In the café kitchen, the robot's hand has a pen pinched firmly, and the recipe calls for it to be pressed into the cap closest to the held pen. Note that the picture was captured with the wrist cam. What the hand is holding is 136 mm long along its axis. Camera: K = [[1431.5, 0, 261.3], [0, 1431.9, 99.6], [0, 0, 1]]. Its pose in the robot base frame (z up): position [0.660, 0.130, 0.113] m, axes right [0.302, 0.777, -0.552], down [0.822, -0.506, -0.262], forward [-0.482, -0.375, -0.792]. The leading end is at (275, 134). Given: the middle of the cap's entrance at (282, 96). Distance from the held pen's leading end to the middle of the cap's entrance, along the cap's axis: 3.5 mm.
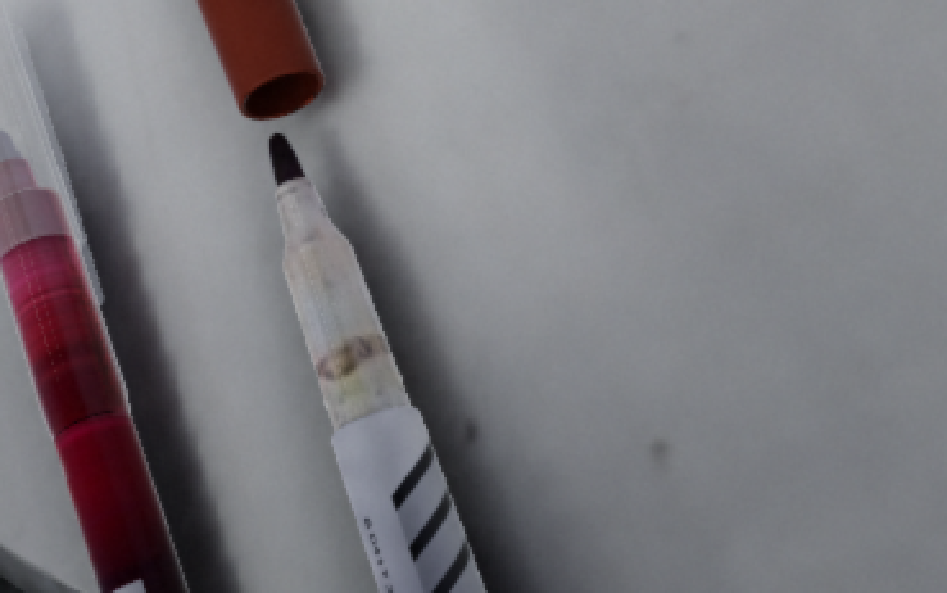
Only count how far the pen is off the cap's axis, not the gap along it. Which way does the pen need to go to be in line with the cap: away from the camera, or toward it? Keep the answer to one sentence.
It needs to go toward the camera.
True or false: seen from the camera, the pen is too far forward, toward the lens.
False
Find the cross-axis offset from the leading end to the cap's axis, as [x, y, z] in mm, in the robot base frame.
[0.0, 2.9, 0.5]
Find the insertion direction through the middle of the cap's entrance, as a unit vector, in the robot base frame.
[-1.00, 0.00, 0.03]
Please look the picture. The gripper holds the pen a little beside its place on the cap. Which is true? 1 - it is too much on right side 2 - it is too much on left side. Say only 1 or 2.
2
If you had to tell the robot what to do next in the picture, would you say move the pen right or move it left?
I'd say move it right.
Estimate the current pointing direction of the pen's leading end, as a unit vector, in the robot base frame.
[-1.00, 0.03, 0.01]
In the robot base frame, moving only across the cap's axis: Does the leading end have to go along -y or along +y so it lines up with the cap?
+y
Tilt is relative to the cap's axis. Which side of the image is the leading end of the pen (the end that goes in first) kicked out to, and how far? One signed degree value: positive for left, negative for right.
-2°
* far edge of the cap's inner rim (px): (288, 112)
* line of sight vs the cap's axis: 63°
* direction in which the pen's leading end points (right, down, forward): [-0.29, -0.84, 0.46]
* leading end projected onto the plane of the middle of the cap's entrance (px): (265, 109)
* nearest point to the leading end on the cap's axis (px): (292, 121)
